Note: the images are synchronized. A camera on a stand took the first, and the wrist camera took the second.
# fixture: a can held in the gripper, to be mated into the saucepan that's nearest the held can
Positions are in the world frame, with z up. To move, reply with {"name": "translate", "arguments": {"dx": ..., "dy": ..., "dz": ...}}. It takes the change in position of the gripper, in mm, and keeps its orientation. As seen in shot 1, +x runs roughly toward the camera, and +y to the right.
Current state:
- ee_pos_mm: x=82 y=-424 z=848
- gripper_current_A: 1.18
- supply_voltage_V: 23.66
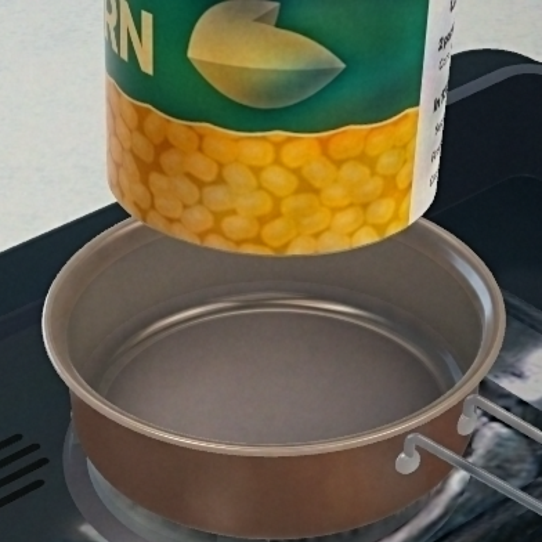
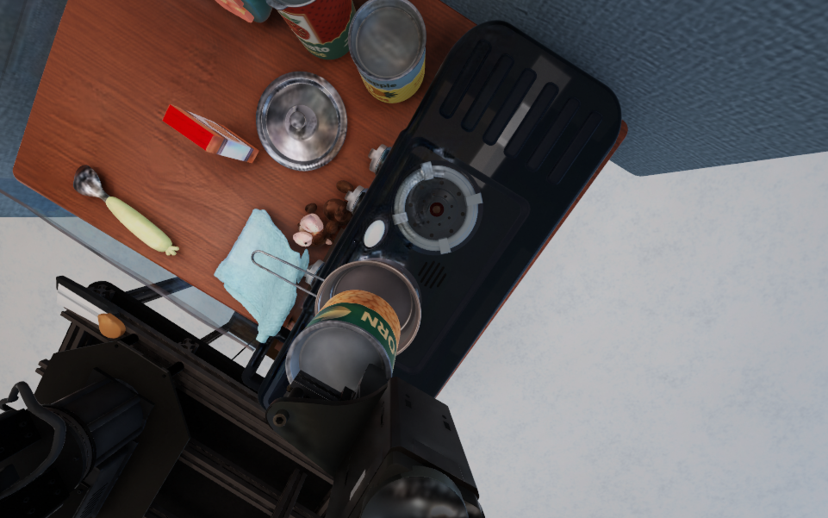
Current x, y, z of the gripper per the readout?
x=82 y=-424 z=848
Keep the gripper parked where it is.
{"name": "translate", "arguments": {"dx": 0, "dy": 0, "dz": 0}}
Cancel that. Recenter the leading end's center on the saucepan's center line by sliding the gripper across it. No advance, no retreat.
{"name": "translate", "arguments": {"dx": 0, "dy": 0, "dz": 0}}
